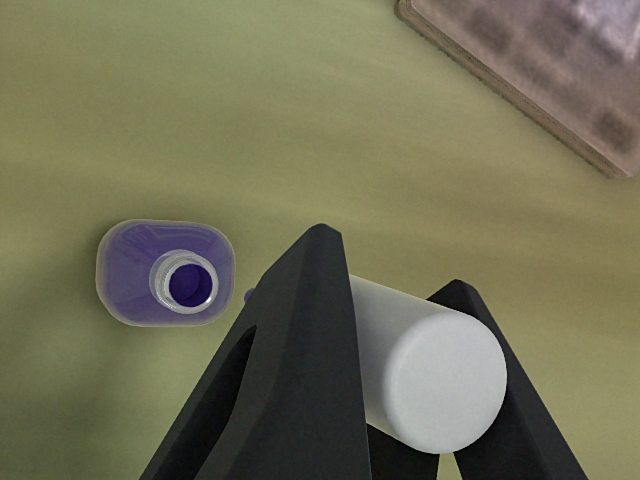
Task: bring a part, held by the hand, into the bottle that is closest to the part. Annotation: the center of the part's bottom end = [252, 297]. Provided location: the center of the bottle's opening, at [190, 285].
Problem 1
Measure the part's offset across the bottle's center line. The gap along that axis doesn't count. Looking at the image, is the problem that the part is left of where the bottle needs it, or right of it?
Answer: It's right of it.

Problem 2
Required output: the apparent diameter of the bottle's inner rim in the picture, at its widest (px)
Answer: 44

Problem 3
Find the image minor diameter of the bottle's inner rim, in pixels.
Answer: 41

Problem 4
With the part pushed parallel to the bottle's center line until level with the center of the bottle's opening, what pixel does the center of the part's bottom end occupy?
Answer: [220, 283]

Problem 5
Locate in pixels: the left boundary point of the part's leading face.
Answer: [241, 297]

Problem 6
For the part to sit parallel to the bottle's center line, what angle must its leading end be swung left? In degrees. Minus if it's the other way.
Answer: 0

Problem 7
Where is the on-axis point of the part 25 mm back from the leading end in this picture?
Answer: [298, 317]

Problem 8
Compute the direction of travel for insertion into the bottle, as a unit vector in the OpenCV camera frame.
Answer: [-0.36, -0.05, 0.93]

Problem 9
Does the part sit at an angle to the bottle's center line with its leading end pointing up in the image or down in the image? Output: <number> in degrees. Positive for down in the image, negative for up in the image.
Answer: 0

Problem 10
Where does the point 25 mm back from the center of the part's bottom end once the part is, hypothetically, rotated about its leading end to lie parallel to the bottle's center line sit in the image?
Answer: [298, 317]

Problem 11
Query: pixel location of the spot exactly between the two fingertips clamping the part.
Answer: [369, 277]
